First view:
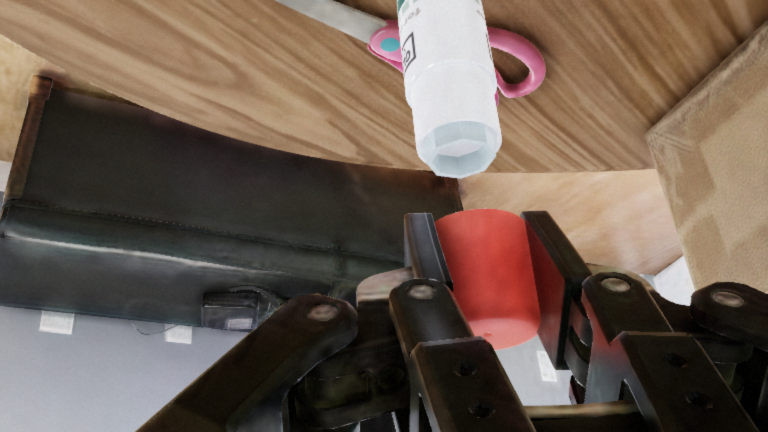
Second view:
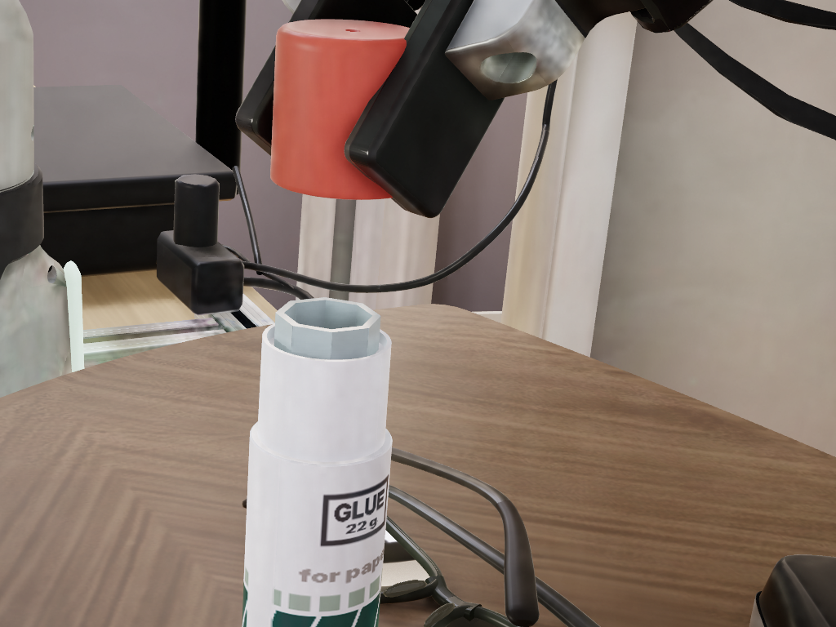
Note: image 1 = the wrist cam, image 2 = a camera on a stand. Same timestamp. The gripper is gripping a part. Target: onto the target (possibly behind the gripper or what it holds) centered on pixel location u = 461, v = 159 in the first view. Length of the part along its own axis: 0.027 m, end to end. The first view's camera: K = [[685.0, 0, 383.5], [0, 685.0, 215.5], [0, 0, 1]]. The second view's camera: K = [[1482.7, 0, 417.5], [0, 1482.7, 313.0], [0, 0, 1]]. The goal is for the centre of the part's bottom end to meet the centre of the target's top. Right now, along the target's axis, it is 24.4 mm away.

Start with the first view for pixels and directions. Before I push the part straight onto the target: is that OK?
Yes. It's lined up and straight, so slide it straight on.
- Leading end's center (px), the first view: (474, 234)
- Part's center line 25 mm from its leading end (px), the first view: (487, 329)
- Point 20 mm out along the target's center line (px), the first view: (470, 223)
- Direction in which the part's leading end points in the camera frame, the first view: [-0.05, -0.87, 0.50]
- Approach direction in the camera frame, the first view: [-0.06, -0.86, 0.50]
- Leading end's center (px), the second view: (345, 181)
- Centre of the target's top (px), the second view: (328, 314)
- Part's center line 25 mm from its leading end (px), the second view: (352, 38)
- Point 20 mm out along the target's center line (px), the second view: (334, 206)
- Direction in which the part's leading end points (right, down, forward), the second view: [-0.06, 0.95, 0.32]
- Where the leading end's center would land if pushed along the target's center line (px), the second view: (337, 312)
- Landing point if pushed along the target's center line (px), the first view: (462, 155)
